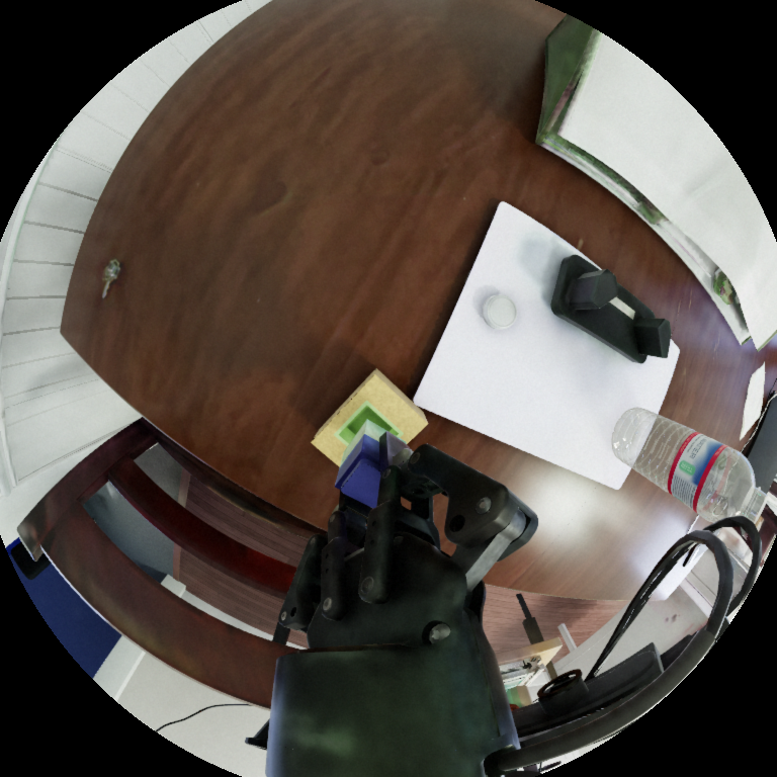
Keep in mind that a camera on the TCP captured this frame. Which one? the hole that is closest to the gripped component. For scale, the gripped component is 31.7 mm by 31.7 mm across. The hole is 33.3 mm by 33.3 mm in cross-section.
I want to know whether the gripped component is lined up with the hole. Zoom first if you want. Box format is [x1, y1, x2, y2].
[310, 360, 460, 510]
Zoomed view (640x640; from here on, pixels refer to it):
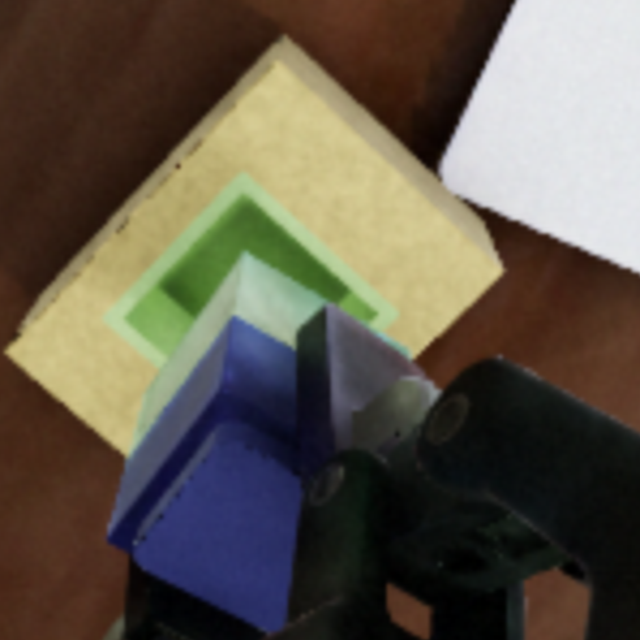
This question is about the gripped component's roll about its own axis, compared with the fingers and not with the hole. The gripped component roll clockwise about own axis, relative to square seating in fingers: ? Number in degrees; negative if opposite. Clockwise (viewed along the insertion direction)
-9
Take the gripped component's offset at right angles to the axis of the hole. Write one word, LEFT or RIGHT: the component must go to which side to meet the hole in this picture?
LEFT
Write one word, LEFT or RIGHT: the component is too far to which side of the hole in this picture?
RIGHT
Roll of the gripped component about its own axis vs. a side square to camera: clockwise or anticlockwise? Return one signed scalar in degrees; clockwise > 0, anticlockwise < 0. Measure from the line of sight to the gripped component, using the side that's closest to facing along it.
27
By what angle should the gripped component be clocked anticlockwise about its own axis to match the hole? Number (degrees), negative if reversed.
-10
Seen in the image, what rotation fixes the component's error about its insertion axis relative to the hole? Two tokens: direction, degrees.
clockwise 10
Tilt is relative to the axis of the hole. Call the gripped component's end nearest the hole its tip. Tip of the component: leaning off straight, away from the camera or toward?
Toward
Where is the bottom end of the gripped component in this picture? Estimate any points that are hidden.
(275, 370)
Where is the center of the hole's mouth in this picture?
(249, 317)
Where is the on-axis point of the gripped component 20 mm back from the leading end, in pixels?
(268, 442)
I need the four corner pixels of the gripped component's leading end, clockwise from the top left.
(244, 249), (411, 348), (304, 478), (144, 390)
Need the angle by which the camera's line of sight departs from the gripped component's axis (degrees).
33
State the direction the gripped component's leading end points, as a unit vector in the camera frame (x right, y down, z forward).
[0.01, -0.35, 0.94]
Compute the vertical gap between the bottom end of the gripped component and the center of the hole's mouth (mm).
24.0
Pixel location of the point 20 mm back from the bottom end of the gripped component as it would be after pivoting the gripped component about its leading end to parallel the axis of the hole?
(270, 425)
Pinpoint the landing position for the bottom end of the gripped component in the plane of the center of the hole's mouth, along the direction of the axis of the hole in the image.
(281, 317)
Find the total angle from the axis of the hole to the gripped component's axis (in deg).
9
